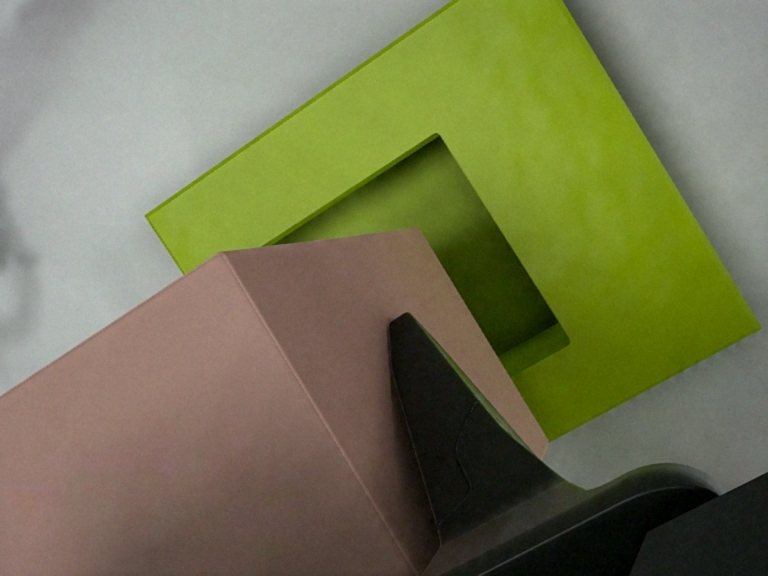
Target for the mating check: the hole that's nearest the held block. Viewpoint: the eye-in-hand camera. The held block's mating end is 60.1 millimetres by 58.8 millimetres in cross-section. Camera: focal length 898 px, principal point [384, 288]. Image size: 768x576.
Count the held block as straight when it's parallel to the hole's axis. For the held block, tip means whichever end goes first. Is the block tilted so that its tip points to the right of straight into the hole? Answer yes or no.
yes
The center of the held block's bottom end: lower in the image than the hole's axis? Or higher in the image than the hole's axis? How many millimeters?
lower, 20.1 mm
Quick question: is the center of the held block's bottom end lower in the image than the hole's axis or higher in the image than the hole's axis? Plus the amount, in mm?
lower, 20.1 mm
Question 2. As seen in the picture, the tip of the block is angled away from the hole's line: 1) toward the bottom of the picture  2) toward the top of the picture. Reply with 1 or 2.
1
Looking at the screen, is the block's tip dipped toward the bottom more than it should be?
Yes
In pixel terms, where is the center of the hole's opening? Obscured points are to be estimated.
[398, 302]
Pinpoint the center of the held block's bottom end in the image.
[378, 394]
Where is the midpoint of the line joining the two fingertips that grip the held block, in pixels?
[264, 427]
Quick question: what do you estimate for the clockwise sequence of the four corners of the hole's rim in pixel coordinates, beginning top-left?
[234, 264], [438, 129], [572, 343], [362, 460]
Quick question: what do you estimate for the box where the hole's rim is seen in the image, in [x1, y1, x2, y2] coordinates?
[234, 129, 572, 460]
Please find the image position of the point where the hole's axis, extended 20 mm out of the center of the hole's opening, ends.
[384, 321]
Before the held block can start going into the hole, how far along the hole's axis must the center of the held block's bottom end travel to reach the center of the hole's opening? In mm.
11.4 mm
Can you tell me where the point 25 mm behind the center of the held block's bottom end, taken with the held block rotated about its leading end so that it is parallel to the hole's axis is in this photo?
[357, 430]
